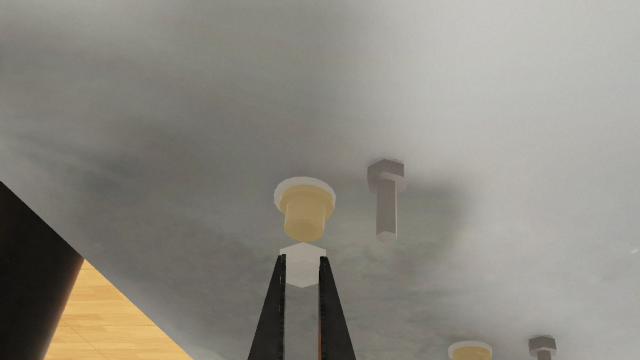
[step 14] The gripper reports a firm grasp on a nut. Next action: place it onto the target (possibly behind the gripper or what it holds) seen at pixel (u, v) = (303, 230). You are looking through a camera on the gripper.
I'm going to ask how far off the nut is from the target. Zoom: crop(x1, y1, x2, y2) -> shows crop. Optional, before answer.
crop(250, 200, 350, 300)
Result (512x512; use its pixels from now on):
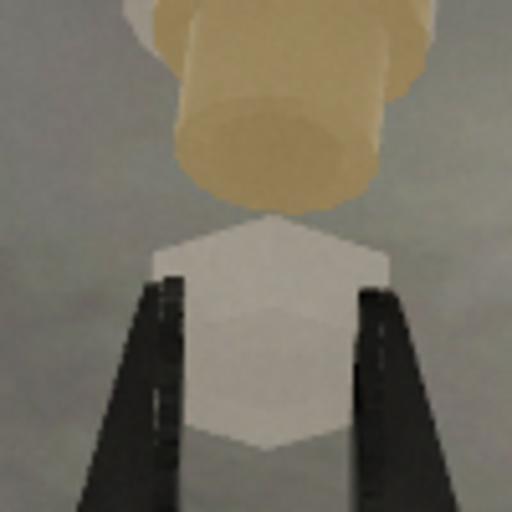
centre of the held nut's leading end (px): (269, 291)
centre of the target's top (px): (275, 155)
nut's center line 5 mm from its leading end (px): (269, 380)
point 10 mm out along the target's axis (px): (254, 335)
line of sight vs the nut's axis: 57°
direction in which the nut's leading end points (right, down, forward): [-0.01, -0.76, 0.65]
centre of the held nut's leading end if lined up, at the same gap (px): (266, 231)
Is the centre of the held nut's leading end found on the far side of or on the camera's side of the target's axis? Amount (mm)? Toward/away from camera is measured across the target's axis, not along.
far side, 5 mm
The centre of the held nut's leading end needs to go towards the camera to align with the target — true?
yes
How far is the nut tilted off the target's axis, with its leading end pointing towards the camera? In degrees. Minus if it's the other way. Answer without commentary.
-2
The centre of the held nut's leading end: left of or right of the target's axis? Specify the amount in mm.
0 mm
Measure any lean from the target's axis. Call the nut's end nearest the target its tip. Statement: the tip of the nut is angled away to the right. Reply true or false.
false
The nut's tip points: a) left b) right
a
